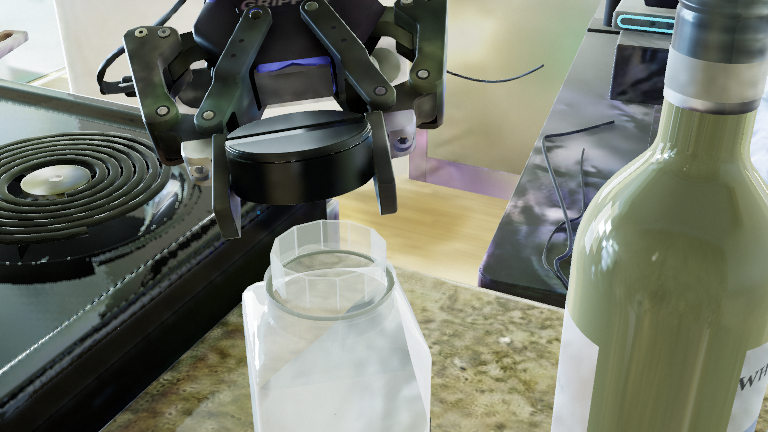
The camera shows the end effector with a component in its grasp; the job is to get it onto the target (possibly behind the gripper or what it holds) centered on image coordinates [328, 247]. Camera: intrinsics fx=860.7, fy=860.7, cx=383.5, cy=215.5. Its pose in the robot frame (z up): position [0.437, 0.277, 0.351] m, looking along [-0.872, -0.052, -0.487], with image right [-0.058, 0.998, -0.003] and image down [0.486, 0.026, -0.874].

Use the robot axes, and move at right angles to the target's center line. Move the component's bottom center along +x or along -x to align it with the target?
-x

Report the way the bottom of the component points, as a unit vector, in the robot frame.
[0.11, 0.11, -0.99]

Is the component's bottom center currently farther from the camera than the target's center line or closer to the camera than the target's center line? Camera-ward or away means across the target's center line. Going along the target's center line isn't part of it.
Closer

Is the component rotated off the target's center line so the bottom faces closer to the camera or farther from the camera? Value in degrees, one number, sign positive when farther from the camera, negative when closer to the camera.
-7

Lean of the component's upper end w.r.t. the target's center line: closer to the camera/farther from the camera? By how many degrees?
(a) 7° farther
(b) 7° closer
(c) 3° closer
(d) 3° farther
a

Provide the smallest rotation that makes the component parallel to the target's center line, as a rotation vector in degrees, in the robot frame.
[-6, 6, 0]

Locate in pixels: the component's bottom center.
[304, 178]

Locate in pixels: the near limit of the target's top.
[331, 280]

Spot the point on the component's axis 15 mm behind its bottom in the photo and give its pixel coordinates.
[299, 141]

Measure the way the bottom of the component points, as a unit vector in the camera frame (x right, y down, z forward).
[0.11, 0.92, 0.38]

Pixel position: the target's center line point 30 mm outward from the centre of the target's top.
[326, 184]

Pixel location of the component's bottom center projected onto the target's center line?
[325, 163]
